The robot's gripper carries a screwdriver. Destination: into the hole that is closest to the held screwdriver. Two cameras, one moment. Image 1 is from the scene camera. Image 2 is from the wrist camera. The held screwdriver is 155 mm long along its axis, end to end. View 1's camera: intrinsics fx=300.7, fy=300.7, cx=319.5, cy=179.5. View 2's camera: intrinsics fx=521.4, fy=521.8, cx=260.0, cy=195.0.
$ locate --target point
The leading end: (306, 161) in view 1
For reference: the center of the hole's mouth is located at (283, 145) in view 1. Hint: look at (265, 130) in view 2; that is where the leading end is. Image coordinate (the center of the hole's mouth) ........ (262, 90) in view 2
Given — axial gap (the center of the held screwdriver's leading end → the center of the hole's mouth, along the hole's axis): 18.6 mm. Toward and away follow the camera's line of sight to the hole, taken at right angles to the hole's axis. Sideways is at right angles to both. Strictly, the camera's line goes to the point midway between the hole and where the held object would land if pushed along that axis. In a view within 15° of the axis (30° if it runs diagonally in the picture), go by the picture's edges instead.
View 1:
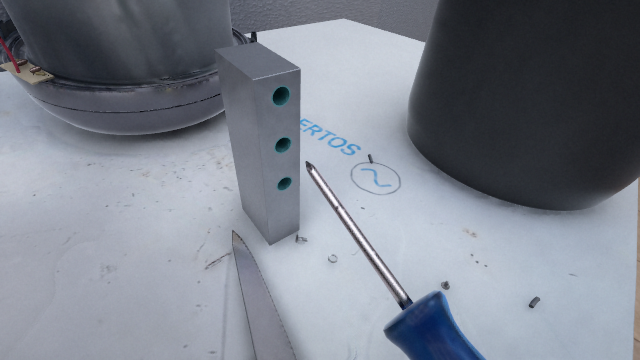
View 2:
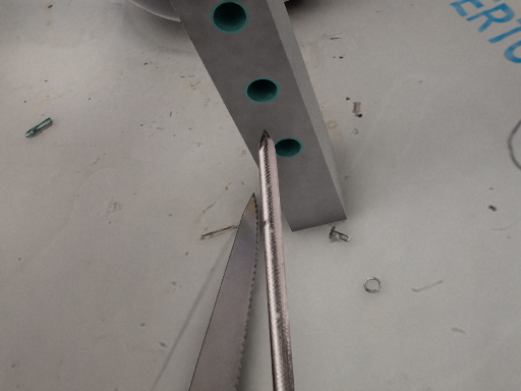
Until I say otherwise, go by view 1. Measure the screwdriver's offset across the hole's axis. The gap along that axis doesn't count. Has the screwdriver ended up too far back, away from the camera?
No

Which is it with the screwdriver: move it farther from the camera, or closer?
Move it farther from the camera, 1 mm.

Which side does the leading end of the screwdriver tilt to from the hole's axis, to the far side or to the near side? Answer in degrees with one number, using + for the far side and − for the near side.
-8

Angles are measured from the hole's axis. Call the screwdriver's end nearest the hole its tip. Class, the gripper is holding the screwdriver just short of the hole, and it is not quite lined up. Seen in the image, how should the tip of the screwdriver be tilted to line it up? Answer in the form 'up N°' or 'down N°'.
down 11°

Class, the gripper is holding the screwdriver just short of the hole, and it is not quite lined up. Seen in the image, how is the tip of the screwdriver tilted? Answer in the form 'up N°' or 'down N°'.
up 11°
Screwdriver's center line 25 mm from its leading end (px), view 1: (336, 204)
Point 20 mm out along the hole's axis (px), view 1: (306, 167)
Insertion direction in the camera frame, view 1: [-0.60, -0.56, 0.58]
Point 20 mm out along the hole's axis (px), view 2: (265, 139)
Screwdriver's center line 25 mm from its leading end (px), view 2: (271, 217)
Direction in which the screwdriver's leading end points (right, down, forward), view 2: [-0.05, -0.90, 0.43]
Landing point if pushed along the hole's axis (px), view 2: (261, 85)
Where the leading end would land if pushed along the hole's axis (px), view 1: (283, 141)

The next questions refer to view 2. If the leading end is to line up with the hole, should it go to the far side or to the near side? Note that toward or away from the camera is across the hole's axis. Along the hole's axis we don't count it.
Far side

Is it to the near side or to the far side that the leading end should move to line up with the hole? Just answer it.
Far side
